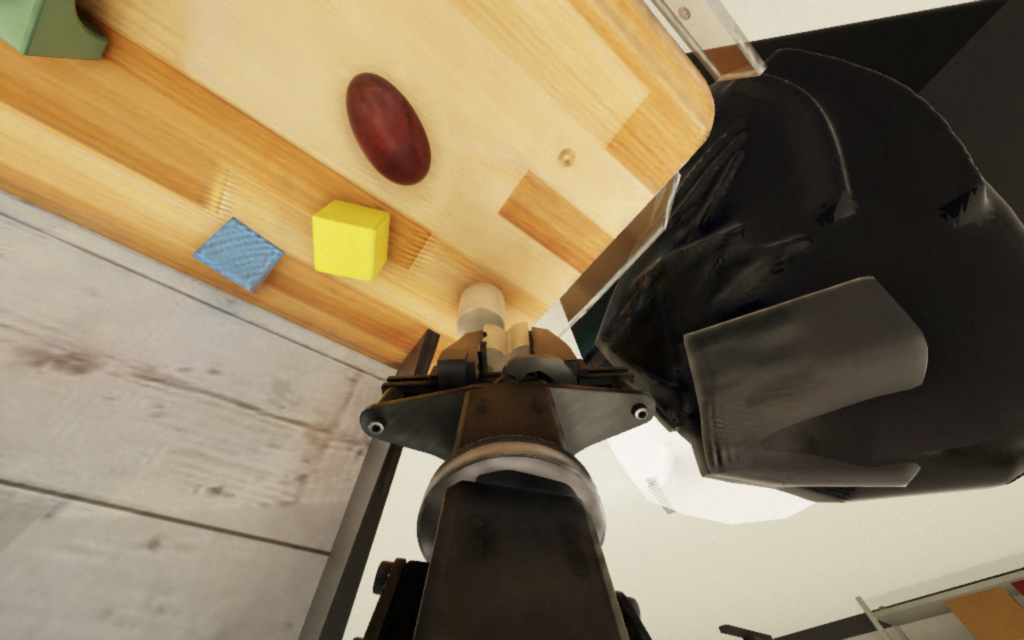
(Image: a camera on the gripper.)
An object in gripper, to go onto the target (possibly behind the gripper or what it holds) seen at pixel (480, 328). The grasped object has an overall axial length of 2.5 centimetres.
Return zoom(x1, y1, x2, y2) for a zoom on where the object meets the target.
zoom(400, 240, 590, 430)
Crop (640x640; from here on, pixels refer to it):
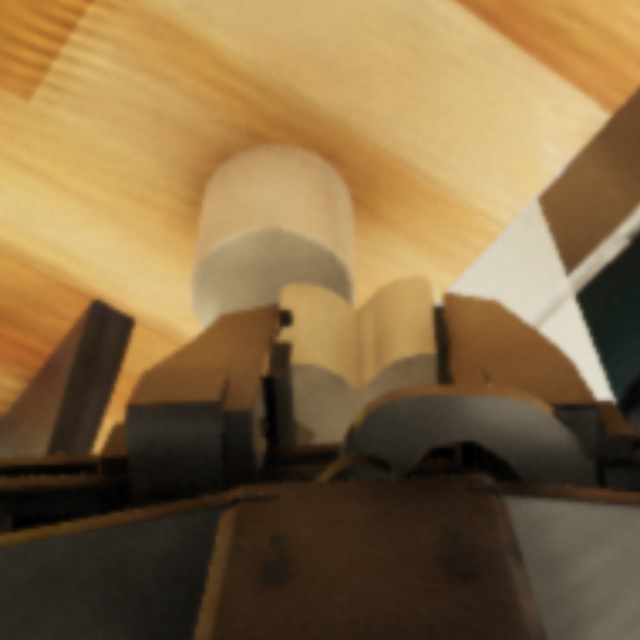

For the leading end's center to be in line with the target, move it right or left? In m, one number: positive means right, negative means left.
-0.0148

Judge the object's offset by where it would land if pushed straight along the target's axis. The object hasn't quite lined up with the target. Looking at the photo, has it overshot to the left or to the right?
It has overshot to the right.

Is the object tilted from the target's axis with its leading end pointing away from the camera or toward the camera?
Away

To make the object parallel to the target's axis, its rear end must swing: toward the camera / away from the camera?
Away

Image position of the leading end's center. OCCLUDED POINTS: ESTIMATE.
(360, 346)

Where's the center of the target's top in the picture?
(272, 298)

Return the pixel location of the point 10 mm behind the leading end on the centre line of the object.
(361, 377)

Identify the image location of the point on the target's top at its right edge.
(356, 298)

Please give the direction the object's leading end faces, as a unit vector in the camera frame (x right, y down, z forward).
[-0.03, -0.42, 0.91]

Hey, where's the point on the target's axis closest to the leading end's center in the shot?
(269, 347)

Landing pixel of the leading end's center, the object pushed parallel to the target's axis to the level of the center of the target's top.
(358, 297)

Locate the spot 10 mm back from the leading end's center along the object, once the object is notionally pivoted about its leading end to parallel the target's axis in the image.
(362, 386)
